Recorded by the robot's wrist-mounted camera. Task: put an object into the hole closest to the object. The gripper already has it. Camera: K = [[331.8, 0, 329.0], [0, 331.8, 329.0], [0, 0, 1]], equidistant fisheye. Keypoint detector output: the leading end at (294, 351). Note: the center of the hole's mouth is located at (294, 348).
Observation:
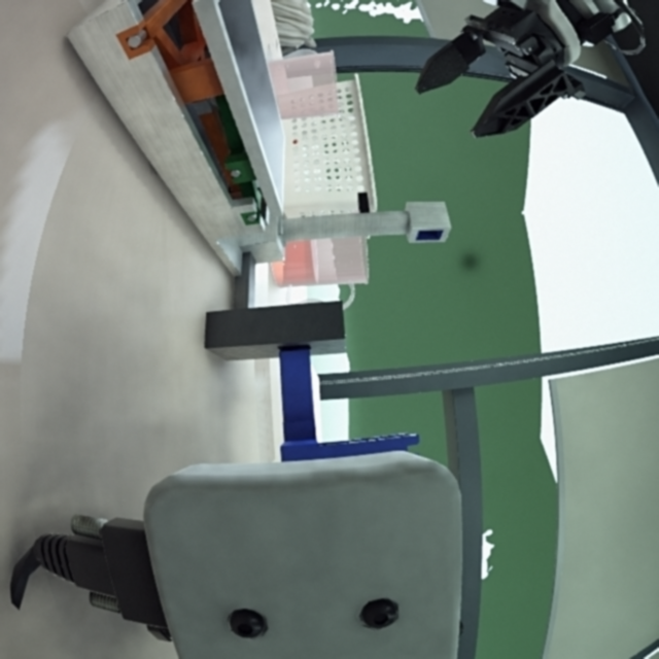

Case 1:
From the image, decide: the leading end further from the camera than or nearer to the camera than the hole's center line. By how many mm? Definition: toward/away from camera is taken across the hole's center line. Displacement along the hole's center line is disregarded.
Hard to tell from this view: probably between 9.0 mm nearer and 2.0 mm further. A closer look or another angle would help.
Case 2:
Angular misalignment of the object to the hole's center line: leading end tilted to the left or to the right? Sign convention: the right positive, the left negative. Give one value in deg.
-1.4
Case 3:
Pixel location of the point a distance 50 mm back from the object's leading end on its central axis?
(300, 436)
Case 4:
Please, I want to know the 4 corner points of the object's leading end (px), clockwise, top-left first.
(278, 350), (309, 348), (309, 352), (280, 354)
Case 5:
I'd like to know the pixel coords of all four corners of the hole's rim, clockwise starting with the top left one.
(276, 346), (309, 344), (311, 349), (280, 351)
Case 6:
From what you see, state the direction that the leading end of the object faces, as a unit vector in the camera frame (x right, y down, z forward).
[-0.08, -0.96, 0.26]
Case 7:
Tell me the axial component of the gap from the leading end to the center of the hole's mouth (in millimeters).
1.9 mm
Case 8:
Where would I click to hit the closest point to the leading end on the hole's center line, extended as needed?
(294, 351)
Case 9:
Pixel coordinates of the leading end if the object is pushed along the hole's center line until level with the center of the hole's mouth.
(294, 348)
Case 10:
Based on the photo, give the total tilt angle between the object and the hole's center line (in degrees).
2.0°
